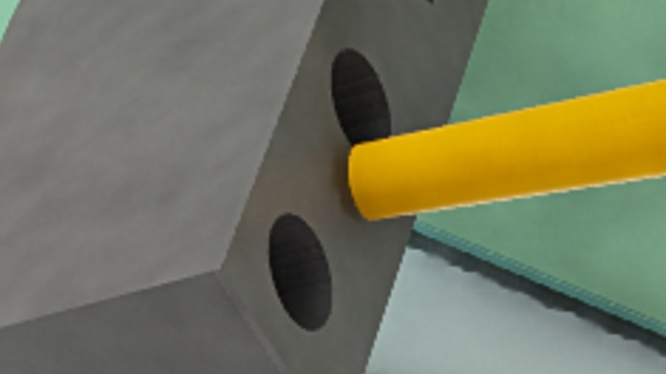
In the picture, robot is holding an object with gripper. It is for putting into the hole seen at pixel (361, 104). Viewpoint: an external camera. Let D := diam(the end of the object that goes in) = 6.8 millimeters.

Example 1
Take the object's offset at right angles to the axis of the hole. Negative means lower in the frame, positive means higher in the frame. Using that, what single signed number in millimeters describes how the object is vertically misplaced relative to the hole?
-6.2 mm

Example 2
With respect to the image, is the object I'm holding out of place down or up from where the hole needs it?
down

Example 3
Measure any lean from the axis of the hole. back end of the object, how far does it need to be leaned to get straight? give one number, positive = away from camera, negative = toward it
-4°

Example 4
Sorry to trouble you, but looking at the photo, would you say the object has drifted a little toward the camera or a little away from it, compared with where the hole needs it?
toward

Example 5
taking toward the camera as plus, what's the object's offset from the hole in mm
+5.9 mm

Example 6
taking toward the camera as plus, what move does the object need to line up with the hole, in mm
-5.9 mm

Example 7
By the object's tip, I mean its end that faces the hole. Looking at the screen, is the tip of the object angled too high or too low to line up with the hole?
Too high

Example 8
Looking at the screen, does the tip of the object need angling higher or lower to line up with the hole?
Lower
